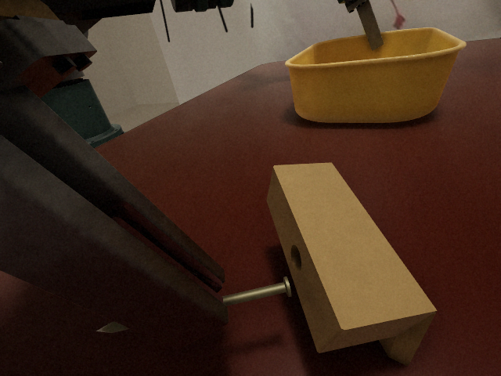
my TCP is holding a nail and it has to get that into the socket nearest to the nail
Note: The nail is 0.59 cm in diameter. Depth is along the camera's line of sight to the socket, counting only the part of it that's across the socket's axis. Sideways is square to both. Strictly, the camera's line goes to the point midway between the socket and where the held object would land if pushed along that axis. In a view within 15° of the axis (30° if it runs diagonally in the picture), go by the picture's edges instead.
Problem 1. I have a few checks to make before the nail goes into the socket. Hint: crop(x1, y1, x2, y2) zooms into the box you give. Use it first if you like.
crop(220, 240, 350, 370)
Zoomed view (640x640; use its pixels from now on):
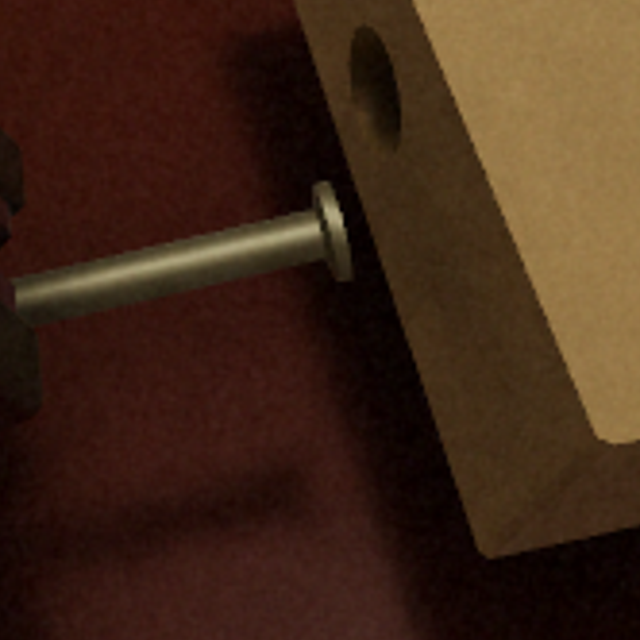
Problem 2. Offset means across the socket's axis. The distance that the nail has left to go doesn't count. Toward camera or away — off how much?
2 mm toward the camera.
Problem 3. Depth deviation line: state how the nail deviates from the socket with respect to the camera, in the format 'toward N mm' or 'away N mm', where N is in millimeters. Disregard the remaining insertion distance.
toward 2 mm
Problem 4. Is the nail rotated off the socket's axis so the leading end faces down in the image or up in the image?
up
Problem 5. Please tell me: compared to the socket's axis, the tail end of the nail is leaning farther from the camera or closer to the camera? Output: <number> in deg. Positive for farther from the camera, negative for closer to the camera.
11
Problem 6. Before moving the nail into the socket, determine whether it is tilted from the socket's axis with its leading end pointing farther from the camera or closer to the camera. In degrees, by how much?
11° closer
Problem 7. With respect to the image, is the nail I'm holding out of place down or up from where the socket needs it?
down
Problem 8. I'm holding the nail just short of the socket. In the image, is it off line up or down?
down
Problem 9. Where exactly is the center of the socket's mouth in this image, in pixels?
(373, 91)
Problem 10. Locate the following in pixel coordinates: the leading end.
(338, 229)
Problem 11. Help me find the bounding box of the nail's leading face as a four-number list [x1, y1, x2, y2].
[325, 180, 352, 278]
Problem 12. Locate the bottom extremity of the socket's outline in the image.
(387, 161)
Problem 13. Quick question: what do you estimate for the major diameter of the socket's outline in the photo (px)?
137
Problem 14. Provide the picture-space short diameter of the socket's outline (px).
46
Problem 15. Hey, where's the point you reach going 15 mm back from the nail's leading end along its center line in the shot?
(109, 282)
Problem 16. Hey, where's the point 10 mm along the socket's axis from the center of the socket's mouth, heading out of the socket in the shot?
(234, 110)
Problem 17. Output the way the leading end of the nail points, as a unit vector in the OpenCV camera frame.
[0.98, -0.20, 0.06]
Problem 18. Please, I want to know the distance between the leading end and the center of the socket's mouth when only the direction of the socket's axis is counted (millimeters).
5
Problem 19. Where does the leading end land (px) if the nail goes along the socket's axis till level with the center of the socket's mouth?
(411, 217)
